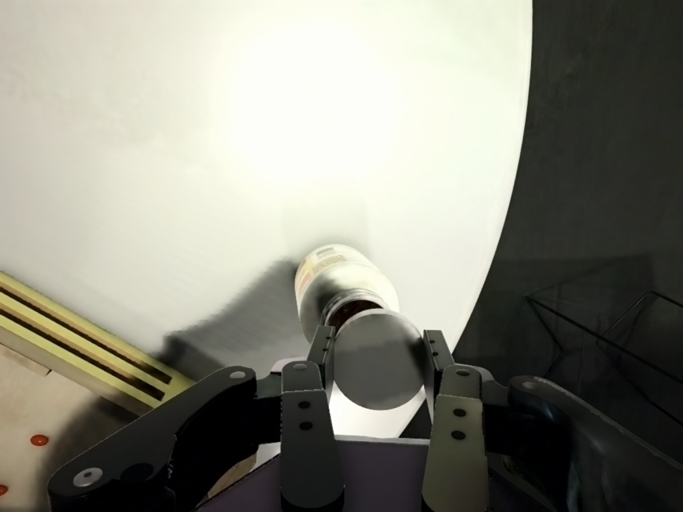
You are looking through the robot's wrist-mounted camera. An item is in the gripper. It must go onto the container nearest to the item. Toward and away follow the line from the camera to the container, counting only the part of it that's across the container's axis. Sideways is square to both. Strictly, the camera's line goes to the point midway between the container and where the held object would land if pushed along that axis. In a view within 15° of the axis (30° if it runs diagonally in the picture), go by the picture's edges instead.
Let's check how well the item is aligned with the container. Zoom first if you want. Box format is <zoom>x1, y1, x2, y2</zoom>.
<zoom>290, 260, 450, 420</zoom>
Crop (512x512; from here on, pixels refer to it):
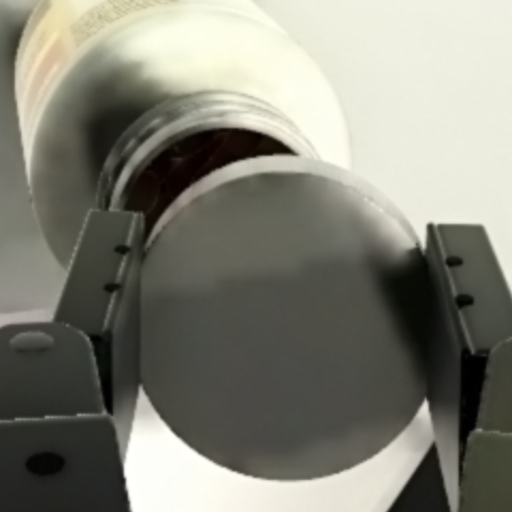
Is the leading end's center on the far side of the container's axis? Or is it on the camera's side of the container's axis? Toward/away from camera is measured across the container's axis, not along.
Far side
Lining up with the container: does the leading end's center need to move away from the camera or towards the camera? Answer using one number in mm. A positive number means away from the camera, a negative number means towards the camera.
-1
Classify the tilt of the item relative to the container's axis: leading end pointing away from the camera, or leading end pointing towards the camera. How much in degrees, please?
Away, 15°
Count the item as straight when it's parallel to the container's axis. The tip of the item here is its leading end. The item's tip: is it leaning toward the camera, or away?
away
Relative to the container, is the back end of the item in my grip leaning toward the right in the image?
No
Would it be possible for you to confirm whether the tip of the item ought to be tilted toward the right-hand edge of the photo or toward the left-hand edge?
It ought to be tilted toward the left-hand edge.
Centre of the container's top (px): (224, 225)
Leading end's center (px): (283, 303)
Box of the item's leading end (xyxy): [134, 155, 434, 450]
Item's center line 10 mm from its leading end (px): (284, 324)
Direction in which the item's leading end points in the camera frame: [0.08, -0.04, 1.00]
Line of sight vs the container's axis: 24°
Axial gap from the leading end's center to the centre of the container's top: 29 mm
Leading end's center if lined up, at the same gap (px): (267, 304)
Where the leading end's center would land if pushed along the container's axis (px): (238, 225)
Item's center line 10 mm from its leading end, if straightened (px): (302, 337)
